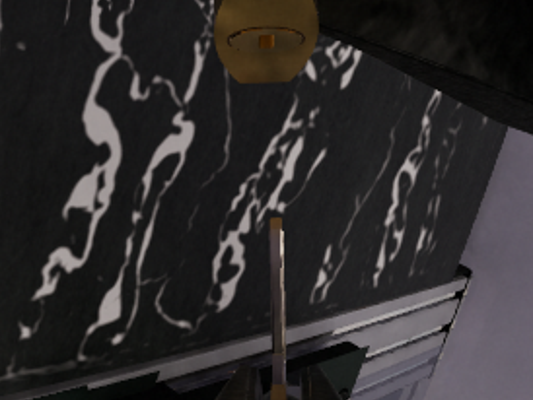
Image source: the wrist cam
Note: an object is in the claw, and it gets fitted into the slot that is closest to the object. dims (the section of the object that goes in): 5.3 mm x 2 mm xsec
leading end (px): [275, 217]
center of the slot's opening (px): [266, 41]
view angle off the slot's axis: 72°
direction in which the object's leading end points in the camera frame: [-0.02, -1.00, 0.07]
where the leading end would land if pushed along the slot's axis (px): [270, 54]
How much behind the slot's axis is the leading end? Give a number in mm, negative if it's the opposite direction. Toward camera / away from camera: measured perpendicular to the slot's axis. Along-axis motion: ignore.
7
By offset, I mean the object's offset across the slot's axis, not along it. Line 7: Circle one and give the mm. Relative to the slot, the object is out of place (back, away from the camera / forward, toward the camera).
Back, away from the camera, 7 mm
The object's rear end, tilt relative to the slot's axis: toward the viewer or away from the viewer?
away
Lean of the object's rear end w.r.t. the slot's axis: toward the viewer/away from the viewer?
away
